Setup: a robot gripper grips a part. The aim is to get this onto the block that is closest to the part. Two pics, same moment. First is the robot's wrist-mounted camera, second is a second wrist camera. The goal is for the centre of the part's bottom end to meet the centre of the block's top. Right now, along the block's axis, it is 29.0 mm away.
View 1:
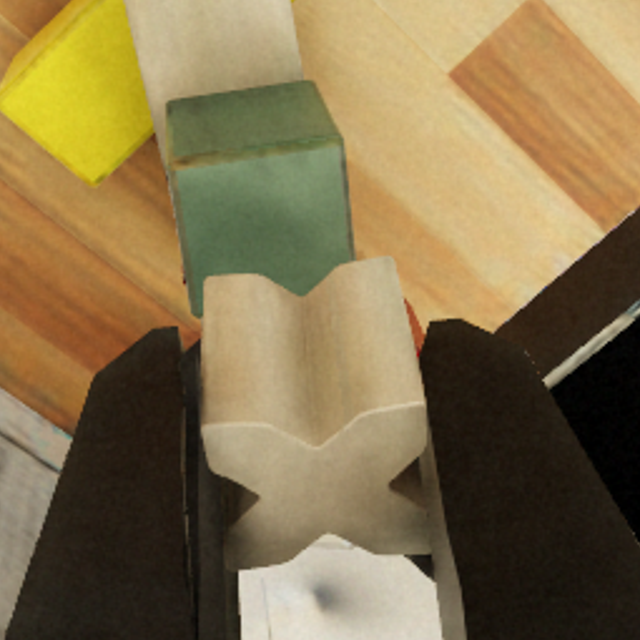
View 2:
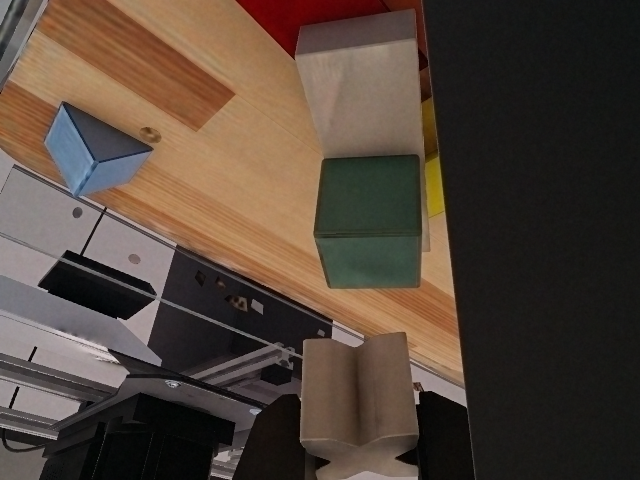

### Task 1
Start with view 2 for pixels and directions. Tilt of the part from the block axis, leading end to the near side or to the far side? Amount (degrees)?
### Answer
9° to the far side
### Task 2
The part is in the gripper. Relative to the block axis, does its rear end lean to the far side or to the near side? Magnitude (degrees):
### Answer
9° to the near side
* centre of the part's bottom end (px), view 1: [306, 335]
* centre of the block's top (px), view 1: [266, 232]
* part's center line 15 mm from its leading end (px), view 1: [315, 425]
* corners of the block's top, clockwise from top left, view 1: [165, 162], [345, 135], [361, 297], [191, 323]
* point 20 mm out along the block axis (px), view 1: [281, 300]
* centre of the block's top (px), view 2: [370, 264]
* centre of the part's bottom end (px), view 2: [358, 361]
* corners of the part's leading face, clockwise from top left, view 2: [302, 338], [406, 330], [408, 382], [318, 387]
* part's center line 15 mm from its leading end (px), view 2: [361, 418]
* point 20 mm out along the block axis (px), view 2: [368, 329]
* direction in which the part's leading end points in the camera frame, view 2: [0.01, -0.72, 0.69]
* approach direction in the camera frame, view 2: [0.08, -0.82, 0.57]
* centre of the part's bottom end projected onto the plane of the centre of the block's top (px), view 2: [362, 264]
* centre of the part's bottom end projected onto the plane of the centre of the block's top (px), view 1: [280, 231]
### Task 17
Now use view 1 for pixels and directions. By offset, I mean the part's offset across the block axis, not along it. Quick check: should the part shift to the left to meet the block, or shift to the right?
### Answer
It should shift to the left.
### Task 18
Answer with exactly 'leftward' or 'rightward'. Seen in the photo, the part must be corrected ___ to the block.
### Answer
leftward
